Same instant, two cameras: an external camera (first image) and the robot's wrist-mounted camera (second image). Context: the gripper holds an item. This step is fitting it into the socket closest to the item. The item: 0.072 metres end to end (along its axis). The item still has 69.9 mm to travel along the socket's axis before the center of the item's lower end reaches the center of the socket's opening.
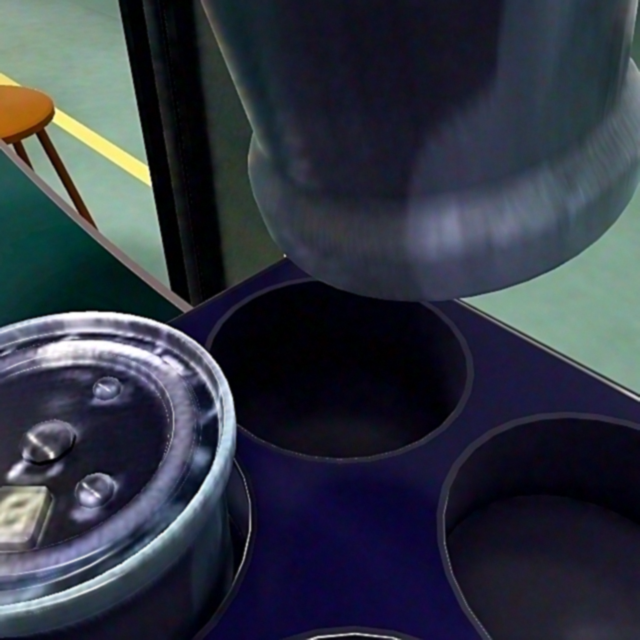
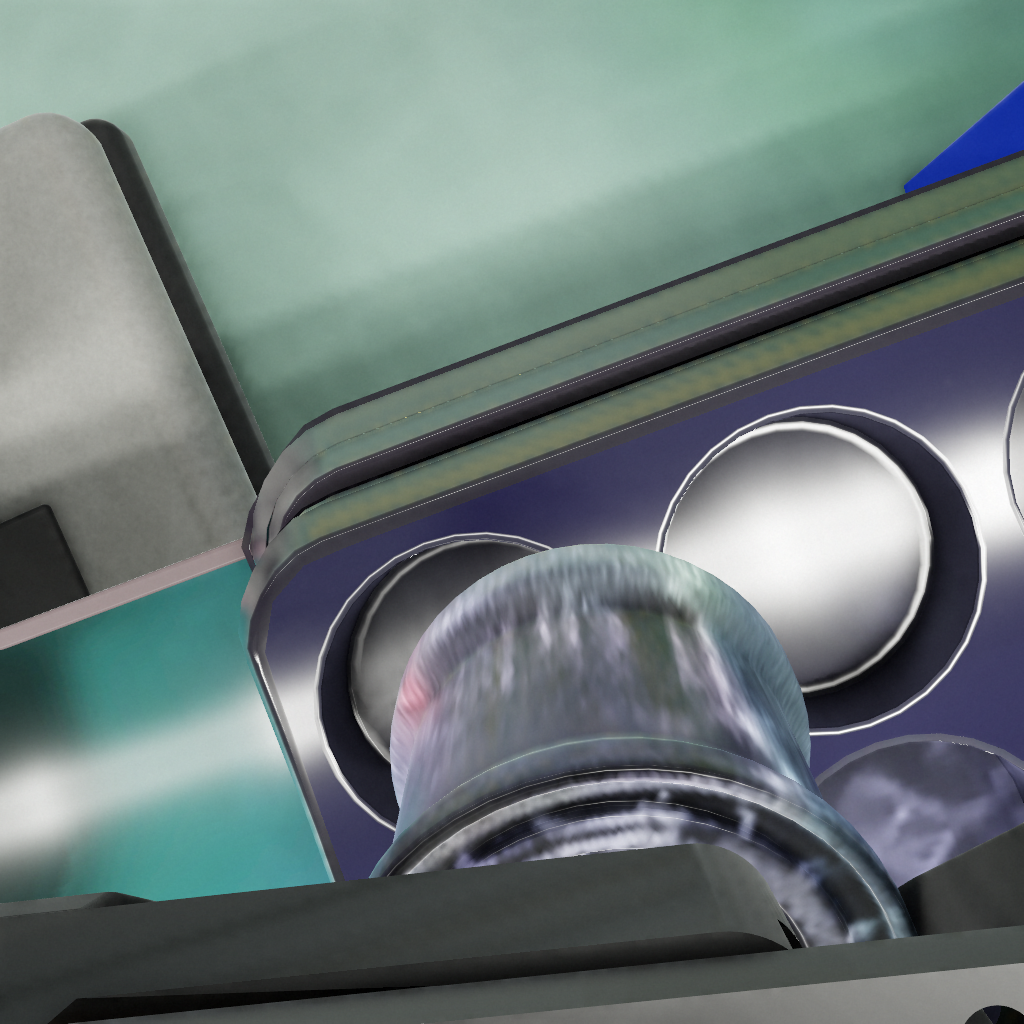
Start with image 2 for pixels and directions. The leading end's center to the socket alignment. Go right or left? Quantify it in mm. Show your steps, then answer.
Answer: Leading end at (596, 728), socket at (475, 692)
Gap along the axis ≈ 69.9 mm
Pushed straight in, it lands at (588, 660)
Its miss has a component of 113.3 px right
Scale that way ≈ 4.29 px/mm
Offset = 113.3 / 4.29 = 26.4 mm
Answer: 26.4 mm left

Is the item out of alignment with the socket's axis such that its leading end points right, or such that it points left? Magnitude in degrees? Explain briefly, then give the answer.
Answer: Leading end at (596, 728)
30 mm back along its center line: (607, 825)
If it were straight, that would be at (601, 772)
The difference has a component of 6.4 px right
At about 6.58 px/mm, that's 6.4 / 6.58 = 1.0 mm
Its rear end leans asin(1.0 / 30) = 2° that way, so its leading end points left
Answer: 2° left

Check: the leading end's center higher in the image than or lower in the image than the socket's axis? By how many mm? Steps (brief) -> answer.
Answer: Leading end at (596, 728), socket at (475, 692)
Gap along the axis ≈ 69.9 mm
Pushed straight in, it lands at (588, 660)
Its miss has a component of 33.0 px up in the image
Scale that way ≈ 4.26 px/mm
Offset = 33.0 / 4.26 = 7.7 mm
Answer: 7.7 mm higher

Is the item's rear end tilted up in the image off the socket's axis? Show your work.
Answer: Leading end at (596, 728)
30 mm back along its center line: (607, 825)
If it were straight, that would be at (601, 772)
The difference has a component of 55.2 px down in the image
At about 6.48 px/mm, that's 55.2 / 6.48 = 8.5 mm
Its rear end leans asin(8.5 / 30) = 16° that way, so its leading end points up in the image
Answer: No

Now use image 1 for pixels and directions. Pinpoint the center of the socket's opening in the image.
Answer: (336, 355)

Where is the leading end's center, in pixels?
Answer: (439, 166)

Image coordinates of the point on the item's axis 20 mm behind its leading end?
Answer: (427, 71)

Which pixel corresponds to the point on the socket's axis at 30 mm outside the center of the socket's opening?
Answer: (338, 270)

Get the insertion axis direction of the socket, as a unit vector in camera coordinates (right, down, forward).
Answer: [0.00, 0.76, 0.65]

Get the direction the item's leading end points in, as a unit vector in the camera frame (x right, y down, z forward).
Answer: [0.24, 0.63, 0.73]

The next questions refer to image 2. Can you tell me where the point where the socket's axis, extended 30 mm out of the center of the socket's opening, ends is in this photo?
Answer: (465, 720)

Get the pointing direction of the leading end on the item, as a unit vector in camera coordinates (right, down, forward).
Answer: [0.01, -0.33, 0.94]

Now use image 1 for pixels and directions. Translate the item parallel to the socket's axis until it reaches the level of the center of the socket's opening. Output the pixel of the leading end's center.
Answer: (407, 410)

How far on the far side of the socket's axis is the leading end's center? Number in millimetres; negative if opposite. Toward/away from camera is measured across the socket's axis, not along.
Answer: -18.5

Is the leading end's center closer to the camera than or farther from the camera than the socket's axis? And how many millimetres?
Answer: 18.5 mm closer
